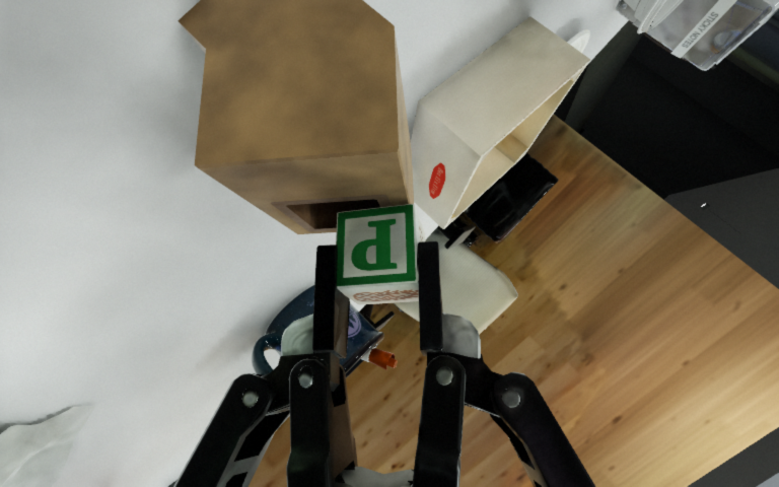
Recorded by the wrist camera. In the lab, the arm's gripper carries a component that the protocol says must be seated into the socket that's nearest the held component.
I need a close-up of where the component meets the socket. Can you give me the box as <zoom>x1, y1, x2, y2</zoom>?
<zoom>220, 80, 530, 390</zoom>
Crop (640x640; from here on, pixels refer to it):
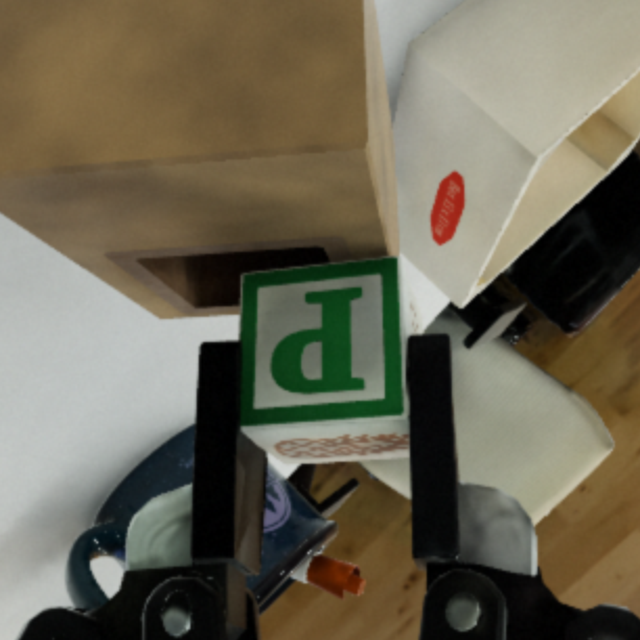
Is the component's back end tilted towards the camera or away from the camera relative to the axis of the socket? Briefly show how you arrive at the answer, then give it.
If it were straight, the component would be seen about 74° from end-on
It's seen about 65° from end-on
Its back end leans 74 - 65 = 9° towards the camera, so its leading end points away from the camera
Answer: towards
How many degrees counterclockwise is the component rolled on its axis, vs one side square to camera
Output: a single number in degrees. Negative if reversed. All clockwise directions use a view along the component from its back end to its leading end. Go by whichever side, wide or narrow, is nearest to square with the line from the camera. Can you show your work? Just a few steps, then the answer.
Across its leading end, its midline runs from (265, 303) to (412, 287)
Square to the camera, that would run from (262, 296) to (413, 295)
So it's rolled about 13° counterclockwise
Answer: 13
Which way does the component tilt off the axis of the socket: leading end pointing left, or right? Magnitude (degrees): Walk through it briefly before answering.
Leading end at (337, 295)
20 mm back along its center line: (338, 394)
If it were straight, that would be at (340, 397)
The difference has a component of 2.7 px left
At about 5.33 px/mm, that's 2.7 / 5.33 = 0.5 mm
Its back end leans asin(0.5 / 20) = 1° that way, so its leading end points right
Answer: 1 deg right
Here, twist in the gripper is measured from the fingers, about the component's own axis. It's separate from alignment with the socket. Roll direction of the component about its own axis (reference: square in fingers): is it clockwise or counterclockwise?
counterclockwise
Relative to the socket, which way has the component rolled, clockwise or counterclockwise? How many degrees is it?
6 deg counterclockwise
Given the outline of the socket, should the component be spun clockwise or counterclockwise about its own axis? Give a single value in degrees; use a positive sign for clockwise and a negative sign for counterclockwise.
6
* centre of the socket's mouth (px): (251, 281)
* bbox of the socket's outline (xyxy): [133, 245, 347, 308]
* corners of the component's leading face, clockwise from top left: (239, 271), (400, 252), (423, 317), (287, 330)
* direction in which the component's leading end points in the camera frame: [-0.01, -0.93, 0.37]
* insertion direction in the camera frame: [-0.03, -0.97, 0.22]
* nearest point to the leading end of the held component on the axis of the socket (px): (251, 294)
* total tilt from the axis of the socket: 9 deg
